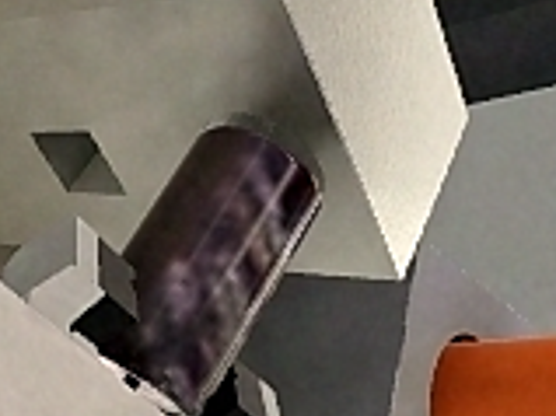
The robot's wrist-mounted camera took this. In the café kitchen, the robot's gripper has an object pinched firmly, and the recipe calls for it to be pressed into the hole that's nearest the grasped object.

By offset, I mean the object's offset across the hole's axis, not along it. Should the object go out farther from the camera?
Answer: Yes
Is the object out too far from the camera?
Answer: No
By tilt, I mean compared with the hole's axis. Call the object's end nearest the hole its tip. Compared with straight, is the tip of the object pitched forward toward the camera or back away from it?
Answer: The tip is pitched forward toward the camera.
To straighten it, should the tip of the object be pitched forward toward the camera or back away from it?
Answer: The tip should be pitched back away from the camera.
